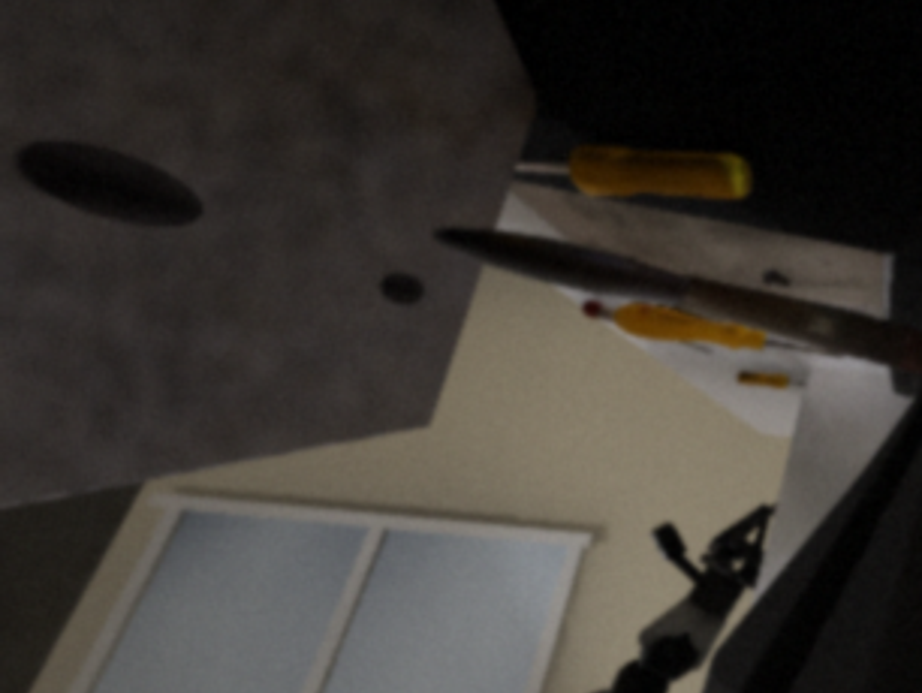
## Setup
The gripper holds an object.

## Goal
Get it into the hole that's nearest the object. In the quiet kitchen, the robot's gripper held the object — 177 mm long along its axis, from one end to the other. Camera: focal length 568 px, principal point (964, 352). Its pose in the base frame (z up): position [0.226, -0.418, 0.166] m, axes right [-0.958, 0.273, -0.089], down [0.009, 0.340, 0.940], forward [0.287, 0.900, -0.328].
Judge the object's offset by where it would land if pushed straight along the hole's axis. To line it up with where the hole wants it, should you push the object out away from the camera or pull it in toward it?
Pull in

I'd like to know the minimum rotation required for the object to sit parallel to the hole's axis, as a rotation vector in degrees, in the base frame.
[2, 2, 9]

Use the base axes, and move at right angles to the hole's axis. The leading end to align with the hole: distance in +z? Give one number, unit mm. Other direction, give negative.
+4.1

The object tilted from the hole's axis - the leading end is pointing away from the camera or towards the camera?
towards

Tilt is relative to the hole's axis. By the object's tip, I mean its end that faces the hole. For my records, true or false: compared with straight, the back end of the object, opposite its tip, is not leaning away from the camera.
False

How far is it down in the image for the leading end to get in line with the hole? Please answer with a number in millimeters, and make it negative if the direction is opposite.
+3.5

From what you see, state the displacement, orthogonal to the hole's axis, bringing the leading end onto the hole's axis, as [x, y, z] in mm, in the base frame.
[-1.0, -1.0, 4.1]

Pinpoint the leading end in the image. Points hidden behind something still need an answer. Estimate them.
(432, 233)

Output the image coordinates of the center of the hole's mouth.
(124, 188)

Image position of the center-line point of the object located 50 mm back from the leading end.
(806, 329)

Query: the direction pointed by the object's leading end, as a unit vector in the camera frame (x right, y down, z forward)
[-0.78, -0.22, -0.59]

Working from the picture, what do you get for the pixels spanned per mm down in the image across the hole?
9.7

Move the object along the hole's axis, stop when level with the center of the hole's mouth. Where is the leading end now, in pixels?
(156, 162)
